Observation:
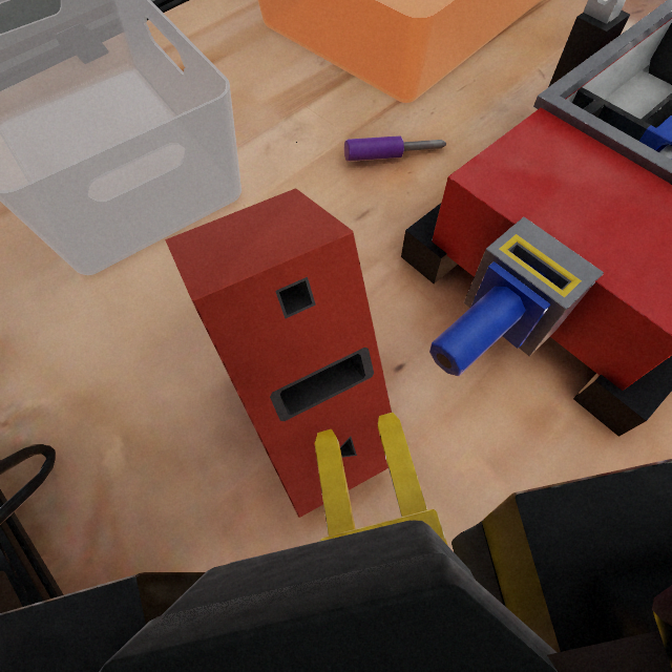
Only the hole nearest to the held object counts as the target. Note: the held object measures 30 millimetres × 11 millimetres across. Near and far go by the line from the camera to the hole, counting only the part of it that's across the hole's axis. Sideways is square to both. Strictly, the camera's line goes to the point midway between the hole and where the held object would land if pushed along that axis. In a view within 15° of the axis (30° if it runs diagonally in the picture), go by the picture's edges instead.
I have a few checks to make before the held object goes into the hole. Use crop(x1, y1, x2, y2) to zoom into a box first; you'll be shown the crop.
crop(150, 280, 460, 590)
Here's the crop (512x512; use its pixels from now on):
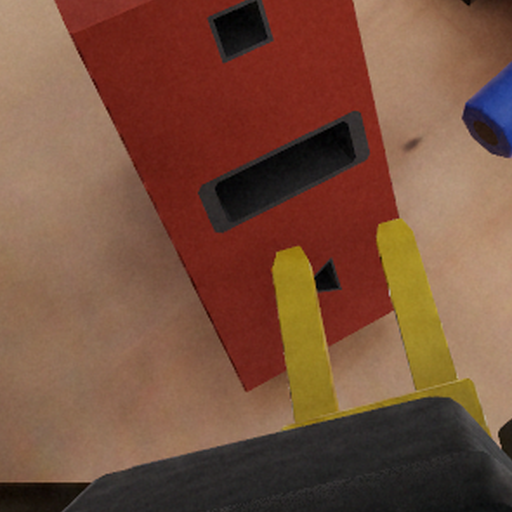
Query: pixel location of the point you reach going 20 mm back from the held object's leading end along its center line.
[362, 336]
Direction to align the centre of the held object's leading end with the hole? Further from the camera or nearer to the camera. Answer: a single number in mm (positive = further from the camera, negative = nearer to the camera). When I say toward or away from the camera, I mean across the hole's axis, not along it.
6
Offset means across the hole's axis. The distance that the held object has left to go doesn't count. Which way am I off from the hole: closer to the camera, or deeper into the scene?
Closer to the camera.
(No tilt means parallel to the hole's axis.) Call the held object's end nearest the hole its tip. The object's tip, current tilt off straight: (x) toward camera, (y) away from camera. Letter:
x
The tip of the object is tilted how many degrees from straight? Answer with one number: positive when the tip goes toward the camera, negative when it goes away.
+4°
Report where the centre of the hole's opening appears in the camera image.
[287, 172]
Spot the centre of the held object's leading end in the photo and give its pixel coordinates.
[339, 236]
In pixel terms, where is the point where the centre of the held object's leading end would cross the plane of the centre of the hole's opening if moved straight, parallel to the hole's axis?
[280, 153]
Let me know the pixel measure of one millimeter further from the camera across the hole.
3.4
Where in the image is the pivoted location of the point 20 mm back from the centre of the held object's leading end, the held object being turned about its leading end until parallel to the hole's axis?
[394, 314]
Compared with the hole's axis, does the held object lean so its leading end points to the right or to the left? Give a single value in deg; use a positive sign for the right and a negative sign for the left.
19
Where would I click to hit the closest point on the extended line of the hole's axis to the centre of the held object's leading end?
[346, 256]
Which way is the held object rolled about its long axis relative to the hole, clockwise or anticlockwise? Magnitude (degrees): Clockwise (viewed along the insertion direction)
3 degrees anticlockwise
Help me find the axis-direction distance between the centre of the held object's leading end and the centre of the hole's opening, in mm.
27
